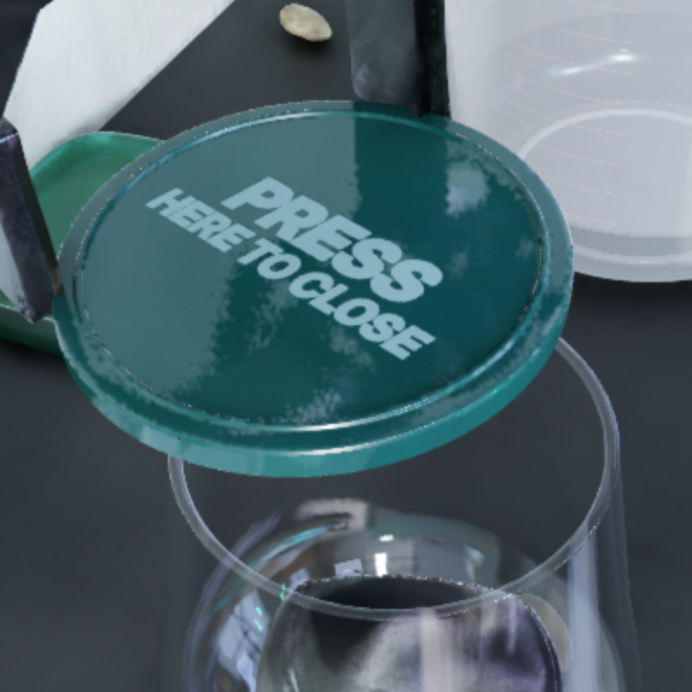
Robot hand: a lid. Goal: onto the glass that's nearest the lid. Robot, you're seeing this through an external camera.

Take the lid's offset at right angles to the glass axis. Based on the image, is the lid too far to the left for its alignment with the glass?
Yes
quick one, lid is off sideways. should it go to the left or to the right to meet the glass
to the right
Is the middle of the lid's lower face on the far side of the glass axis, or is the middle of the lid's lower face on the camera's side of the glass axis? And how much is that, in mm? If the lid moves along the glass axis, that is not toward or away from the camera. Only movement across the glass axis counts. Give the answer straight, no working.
far side, 28 mm
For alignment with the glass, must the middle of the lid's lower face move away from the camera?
no
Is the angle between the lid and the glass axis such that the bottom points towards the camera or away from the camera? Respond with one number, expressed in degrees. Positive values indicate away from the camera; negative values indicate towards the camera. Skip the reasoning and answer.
0
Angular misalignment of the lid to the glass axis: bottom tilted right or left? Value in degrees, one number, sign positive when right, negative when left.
1
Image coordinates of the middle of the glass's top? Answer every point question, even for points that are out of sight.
(389, 431)
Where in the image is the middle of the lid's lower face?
(308, 278)
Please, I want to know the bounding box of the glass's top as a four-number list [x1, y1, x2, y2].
[167, 281, 620, 617]
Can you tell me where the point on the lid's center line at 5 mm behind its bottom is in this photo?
(306, 256)
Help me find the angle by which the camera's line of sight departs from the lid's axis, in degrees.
48 degrees
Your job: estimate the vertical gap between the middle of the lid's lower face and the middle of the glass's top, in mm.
9 mm
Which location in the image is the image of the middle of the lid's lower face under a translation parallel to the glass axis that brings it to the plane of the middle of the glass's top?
(311, 315)
